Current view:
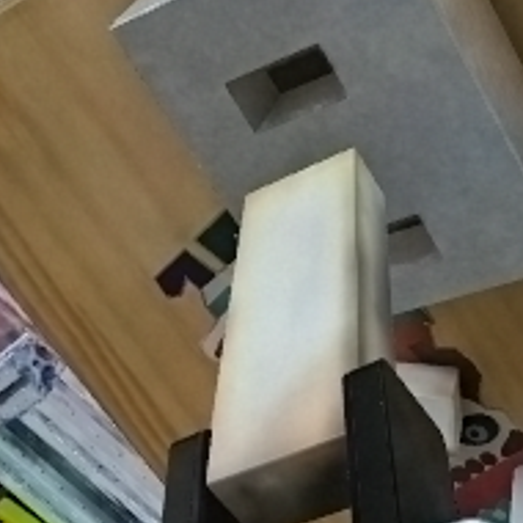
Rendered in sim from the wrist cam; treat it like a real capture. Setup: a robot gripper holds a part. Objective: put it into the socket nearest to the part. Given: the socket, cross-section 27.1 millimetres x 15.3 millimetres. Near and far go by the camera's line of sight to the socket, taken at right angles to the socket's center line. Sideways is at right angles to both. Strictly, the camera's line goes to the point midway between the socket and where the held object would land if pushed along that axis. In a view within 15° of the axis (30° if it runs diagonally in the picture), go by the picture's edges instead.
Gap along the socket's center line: 29.8 mm
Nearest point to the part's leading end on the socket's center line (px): [246, 154]
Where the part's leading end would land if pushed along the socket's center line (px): [346, 126]
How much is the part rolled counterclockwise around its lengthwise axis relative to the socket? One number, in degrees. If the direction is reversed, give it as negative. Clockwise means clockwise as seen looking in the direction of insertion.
-2
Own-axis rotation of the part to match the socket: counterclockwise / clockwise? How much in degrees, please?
Counterclockwise, 2 deg
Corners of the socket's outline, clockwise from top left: [223, 83], [318, 42], [350, 97], [255, 134]
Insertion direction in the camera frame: [0.25, -0.47, 0.84]
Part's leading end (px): [315, 195]
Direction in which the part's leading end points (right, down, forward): [0.03, -0.49, 0.87]
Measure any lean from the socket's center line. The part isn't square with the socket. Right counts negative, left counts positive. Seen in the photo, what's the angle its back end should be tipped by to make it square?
12°
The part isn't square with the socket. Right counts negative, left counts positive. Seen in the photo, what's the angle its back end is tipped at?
-12°
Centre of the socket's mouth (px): [285, 90]
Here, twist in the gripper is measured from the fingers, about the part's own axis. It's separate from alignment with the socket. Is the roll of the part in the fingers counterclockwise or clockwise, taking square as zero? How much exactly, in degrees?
Clockwise, 1 deg
